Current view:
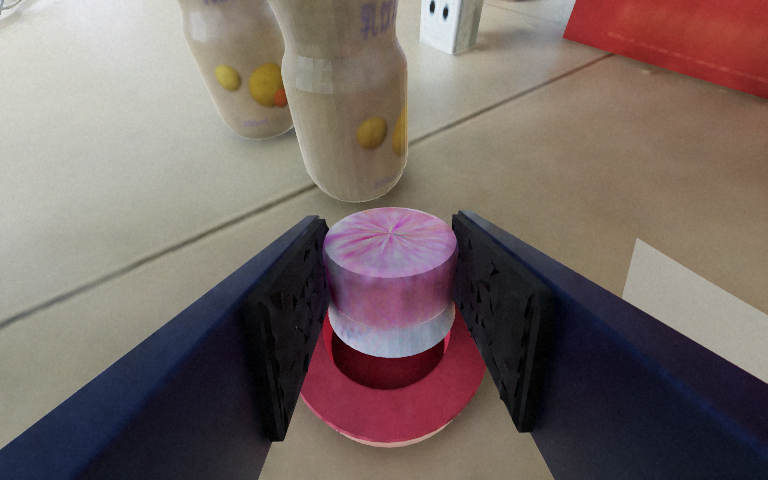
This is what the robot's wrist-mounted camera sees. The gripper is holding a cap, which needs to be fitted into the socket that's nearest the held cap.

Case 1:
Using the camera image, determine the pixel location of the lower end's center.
(391, 303)
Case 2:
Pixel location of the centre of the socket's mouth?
(386, 320)
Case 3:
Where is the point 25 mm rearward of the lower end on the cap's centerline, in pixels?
(390, 234)
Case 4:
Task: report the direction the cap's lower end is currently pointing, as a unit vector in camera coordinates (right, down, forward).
[0.02, 0.84, 0.54]
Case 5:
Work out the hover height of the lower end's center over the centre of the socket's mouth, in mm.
8.6 mm
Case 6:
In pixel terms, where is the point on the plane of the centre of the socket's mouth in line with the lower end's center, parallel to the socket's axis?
(391, 314)
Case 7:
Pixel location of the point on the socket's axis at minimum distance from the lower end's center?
(385, 308)
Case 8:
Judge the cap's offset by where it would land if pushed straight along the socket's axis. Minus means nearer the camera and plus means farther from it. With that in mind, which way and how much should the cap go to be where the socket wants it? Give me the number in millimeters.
-1.8 mm
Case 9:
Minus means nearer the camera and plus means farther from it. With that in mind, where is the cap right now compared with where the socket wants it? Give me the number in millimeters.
+1.8 mm
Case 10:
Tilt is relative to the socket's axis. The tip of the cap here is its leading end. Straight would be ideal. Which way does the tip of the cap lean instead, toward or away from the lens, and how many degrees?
Toward the lens, 19°
